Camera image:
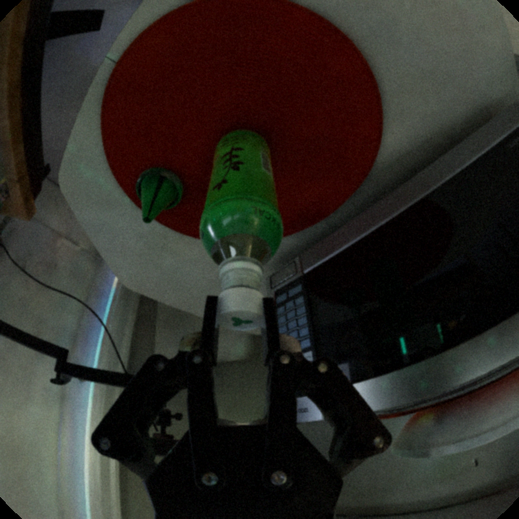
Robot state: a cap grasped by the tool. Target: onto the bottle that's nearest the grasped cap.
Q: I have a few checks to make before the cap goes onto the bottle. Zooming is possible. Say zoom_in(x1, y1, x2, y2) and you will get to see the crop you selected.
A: zoom_in(190, 240, 290, 340)
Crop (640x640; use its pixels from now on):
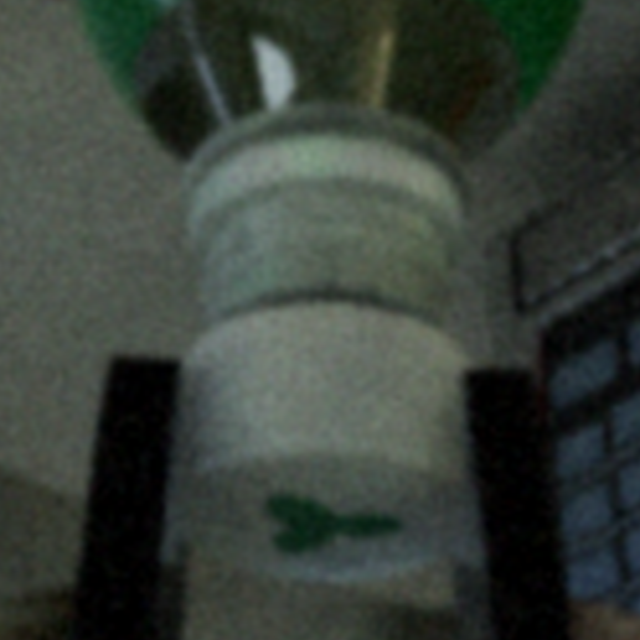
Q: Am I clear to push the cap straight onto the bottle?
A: Not yet. Swing the cap's rear end 2° further from the camera, pivoting on its leading end. Move the cap 3.2 mm further from the camera. Then slide it straight on.
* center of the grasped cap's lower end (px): [325, 379]
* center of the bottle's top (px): [327, 347]
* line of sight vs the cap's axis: 60°
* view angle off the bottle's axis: 60°
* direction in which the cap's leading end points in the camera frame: [-0.04, -0.77, 0.64]
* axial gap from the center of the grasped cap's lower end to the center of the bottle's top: 5.6 mm
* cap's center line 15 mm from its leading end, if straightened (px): [327, 515]
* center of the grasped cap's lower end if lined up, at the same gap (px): [328, 394]
